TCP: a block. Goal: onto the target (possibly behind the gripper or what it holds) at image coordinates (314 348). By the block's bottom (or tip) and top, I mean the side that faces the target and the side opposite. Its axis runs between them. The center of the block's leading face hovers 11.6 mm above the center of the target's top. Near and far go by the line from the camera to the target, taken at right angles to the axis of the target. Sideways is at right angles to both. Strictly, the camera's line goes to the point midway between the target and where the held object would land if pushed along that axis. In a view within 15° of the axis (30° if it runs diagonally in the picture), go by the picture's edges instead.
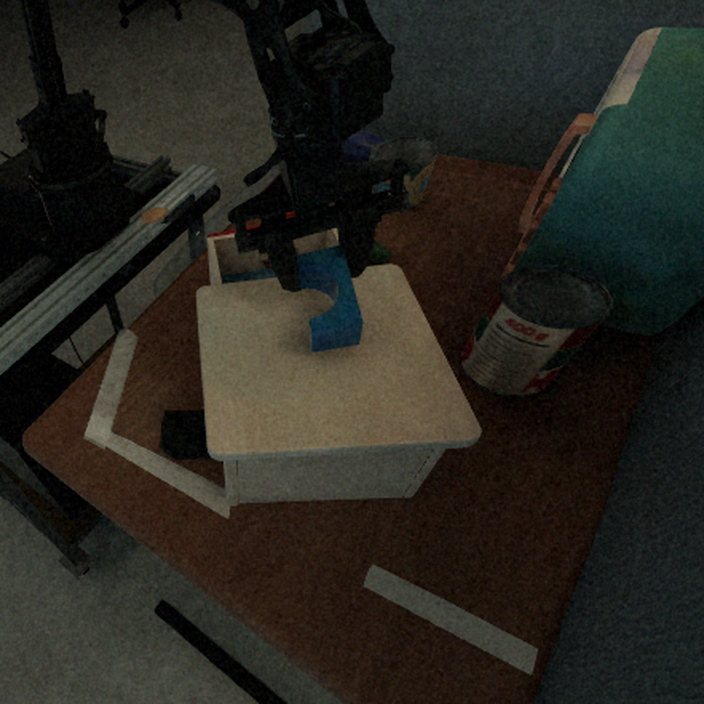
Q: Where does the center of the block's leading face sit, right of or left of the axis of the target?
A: right

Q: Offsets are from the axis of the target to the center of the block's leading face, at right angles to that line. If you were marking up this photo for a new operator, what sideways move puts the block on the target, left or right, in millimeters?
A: Left, 3 mm

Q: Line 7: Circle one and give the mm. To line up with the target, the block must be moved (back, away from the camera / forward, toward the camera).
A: Forward, toward the camera, 25 mm

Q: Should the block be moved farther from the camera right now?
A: No

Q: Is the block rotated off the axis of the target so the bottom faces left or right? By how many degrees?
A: 4 degrees right

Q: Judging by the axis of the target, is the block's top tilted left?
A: yes

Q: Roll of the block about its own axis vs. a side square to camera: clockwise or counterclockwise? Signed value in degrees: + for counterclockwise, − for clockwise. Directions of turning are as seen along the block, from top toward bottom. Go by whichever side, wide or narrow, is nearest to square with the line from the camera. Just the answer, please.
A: +13

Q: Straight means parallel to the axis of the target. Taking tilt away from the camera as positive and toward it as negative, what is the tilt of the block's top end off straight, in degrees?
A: -15°

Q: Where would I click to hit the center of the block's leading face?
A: (326, 310)

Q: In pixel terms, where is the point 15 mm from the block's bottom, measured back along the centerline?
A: (327, 298)

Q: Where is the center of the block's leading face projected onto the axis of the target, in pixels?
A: (316, 336)

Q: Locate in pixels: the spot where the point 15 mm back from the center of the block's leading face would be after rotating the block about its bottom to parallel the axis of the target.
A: (329, 294)

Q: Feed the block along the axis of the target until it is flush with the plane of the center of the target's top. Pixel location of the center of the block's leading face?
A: (324, 322)
